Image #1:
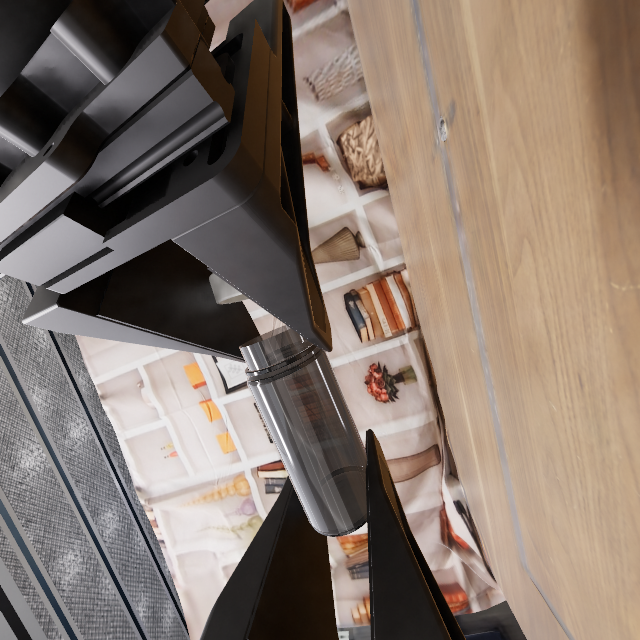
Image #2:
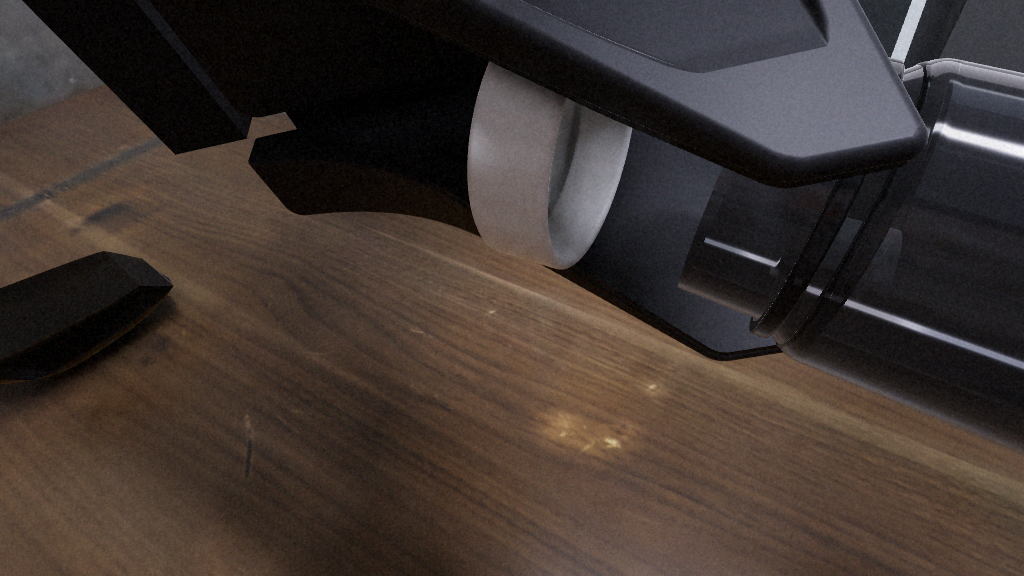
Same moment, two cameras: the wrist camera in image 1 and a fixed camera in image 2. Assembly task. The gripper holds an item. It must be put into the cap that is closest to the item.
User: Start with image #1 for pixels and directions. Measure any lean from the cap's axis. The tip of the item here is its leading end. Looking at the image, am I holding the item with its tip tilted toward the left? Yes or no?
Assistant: Yes
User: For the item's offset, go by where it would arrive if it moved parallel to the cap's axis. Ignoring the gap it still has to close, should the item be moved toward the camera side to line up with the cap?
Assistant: Yes
